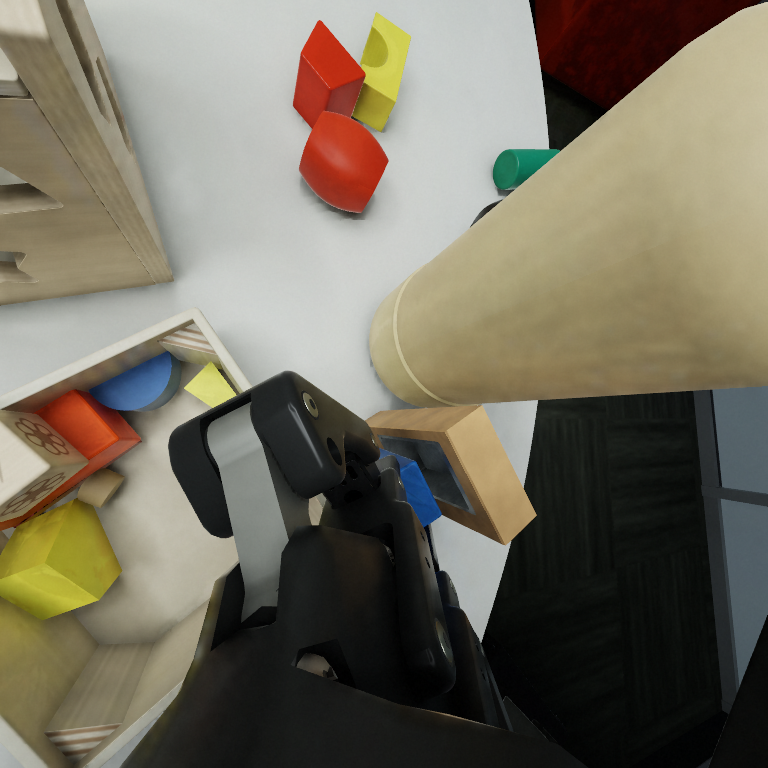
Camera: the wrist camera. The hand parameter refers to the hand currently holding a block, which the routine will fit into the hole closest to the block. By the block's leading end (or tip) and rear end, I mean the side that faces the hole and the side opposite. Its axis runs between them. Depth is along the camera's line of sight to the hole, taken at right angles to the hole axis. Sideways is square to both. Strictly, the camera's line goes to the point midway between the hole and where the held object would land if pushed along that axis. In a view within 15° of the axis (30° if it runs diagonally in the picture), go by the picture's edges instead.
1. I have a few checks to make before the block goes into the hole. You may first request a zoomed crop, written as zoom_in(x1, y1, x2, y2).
zoom_in(330, 410, 500, 580)
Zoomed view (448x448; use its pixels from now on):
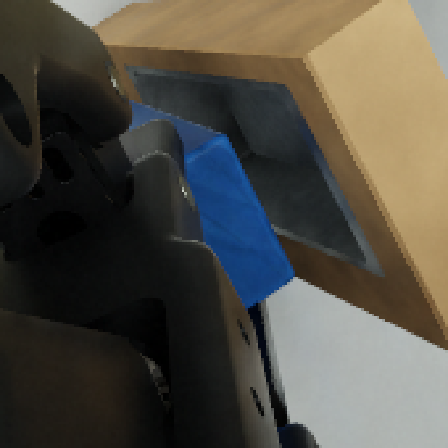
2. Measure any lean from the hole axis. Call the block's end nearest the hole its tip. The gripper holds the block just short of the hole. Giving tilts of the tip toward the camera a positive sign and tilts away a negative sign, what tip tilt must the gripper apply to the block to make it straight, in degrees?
-4°
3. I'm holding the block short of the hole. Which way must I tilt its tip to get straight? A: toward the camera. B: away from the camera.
B
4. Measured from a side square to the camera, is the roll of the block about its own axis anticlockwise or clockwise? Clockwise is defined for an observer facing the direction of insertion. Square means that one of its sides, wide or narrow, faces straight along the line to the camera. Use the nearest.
Clockwise
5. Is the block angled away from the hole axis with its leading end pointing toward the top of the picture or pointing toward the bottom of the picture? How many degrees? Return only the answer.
Down, 4°
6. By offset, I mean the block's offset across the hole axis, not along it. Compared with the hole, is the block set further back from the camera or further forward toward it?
Further back
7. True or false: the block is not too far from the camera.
False
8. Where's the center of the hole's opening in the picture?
(231, 152)
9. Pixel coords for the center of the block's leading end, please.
(202, 174)
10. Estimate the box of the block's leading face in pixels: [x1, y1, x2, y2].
[131, 97, 299, 278]
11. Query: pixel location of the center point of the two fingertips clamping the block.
(164, 231)
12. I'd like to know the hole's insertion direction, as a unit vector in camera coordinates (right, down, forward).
[0.80, -0.46, 0.38]
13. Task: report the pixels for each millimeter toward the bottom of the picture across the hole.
5.2
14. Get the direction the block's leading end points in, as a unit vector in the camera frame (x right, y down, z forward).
[0.85, -0.44, 0.29]
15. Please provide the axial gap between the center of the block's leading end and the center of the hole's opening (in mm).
4.5 mm
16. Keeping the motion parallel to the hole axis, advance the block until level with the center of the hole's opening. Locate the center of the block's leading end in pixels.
(219, 161)
